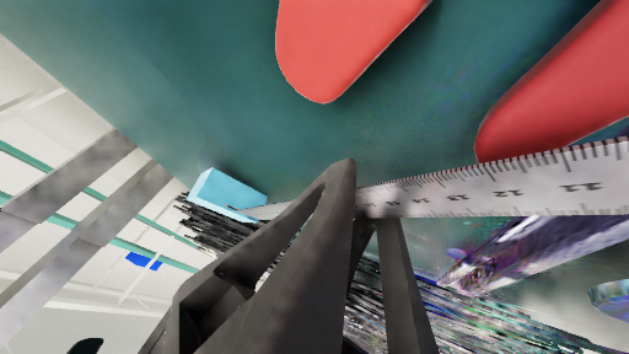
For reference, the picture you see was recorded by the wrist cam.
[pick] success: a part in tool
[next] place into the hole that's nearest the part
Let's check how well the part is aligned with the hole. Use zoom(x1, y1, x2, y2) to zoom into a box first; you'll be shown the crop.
zoom(180, 170, 310, 300)
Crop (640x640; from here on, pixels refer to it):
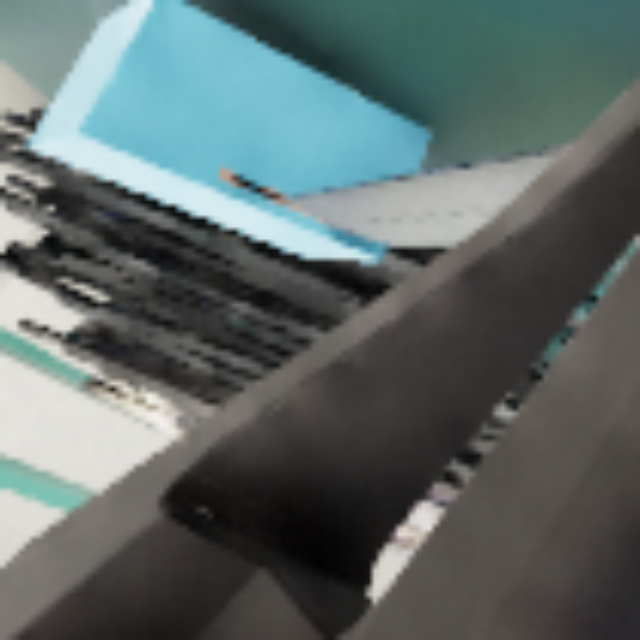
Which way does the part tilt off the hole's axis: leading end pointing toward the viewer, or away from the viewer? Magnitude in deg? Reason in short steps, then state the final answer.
Leading end at (332, 222)
50 mm back along its center line: (410, 216)
If it were straight, that would be at (454, 221)
The difference has a component of 41.8 px toward the viewer
At about 4.68 px/mm, that's 41.8 / 4.68 = 8.9 mm
Its tail end leans asin(8.9 / 50) = 10° that way, so its leading end points away from the viewer
=> away, 10°
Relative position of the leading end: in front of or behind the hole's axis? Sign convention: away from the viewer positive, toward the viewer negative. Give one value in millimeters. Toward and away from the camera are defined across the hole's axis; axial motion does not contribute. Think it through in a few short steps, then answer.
Leading end at (332, 222), hole at (288, 202)
Gap along the axis ≈ 4.3 mm
Pushed straight in, it lands at (323, 223)
Its miss has a component of 35.4 px away from the viewer
Scale that way ≈ 4.27 px/mm
Offset = 35.4 / 4.27 = 8.3 mm
=> +8.3
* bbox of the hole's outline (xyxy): [231, 175, 342, 228]
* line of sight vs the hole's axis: 24°
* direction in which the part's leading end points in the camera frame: [-0.57, 0.18, 0.80]
